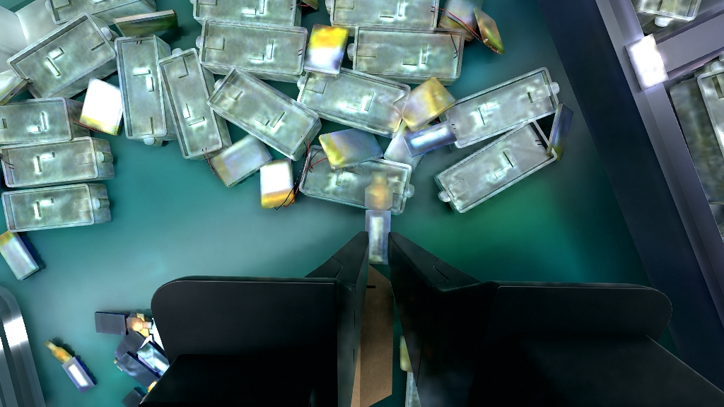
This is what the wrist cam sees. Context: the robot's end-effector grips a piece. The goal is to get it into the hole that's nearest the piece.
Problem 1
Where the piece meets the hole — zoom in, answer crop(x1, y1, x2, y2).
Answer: crop(320, 170, 460, 310)
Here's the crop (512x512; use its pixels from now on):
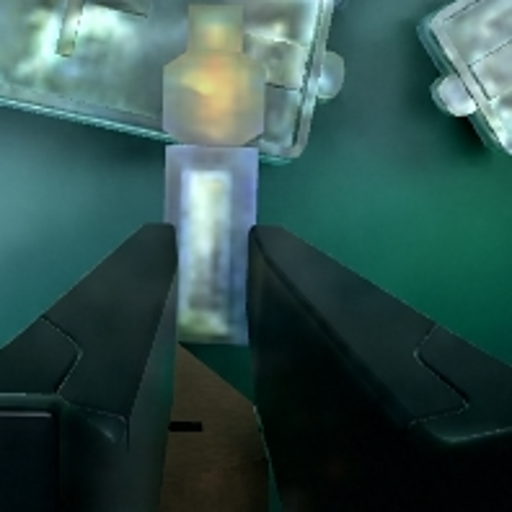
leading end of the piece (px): (207,342)
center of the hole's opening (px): (151,426)
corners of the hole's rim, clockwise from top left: (100,420), (202,422), (203,431), (99,429)
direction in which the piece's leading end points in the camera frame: [-0.02, 1.00, 0.02]
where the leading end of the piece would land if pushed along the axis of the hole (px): (205,410)
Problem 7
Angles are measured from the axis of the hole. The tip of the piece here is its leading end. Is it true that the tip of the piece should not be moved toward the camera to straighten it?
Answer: Yes
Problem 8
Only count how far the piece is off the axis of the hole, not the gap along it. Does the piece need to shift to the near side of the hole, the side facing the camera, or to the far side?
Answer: near
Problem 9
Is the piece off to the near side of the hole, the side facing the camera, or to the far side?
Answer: far
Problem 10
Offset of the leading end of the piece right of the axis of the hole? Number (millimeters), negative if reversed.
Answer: +7
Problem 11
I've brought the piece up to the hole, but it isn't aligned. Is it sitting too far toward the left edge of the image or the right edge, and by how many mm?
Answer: The right edge, 7 mm
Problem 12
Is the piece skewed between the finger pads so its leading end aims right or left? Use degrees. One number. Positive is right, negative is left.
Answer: 0
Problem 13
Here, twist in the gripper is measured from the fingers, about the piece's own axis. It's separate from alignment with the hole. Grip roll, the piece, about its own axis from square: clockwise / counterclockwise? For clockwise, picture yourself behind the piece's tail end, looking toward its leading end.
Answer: clockwise
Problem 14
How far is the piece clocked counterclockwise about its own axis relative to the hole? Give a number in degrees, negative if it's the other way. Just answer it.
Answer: -6
